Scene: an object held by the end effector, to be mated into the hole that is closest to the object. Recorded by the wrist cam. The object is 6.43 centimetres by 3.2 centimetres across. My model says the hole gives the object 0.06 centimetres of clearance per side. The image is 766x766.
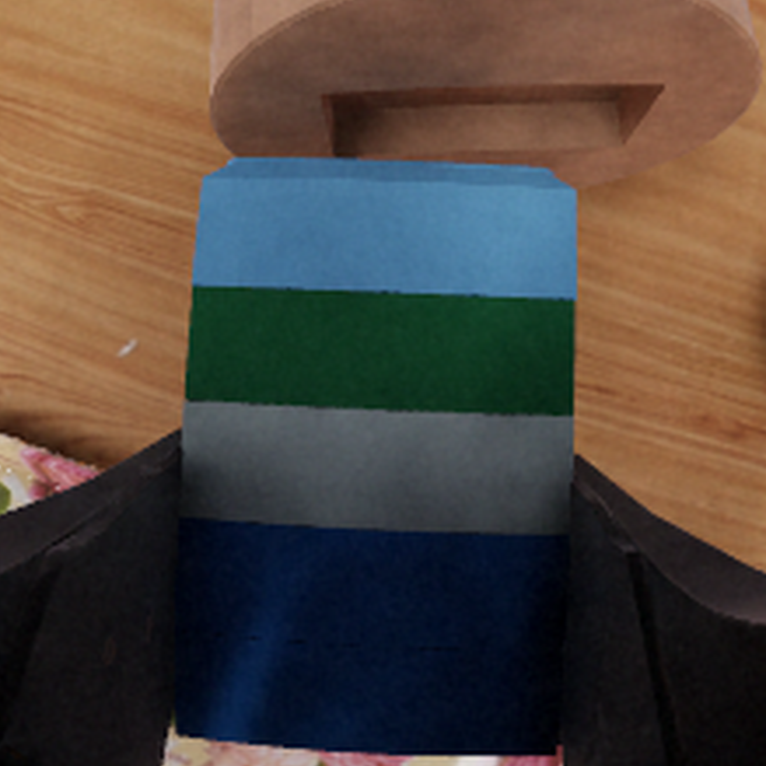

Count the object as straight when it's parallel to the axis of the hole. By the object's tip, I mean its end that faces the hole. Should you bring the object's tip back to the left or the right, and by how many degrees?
The left, 5.4°
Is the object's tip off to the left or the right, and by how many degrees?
The right, 5.4°
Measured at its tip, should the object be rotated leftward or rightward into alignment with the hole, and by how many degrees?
Leftward, 5.4°
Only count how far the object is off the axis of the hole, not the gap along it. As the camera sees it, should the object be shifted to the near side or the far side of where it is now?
the far side
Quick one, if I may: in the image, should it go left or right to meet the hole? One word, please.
right
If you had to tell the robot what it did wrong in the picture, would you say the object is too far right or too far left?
I'd say it's too far left.
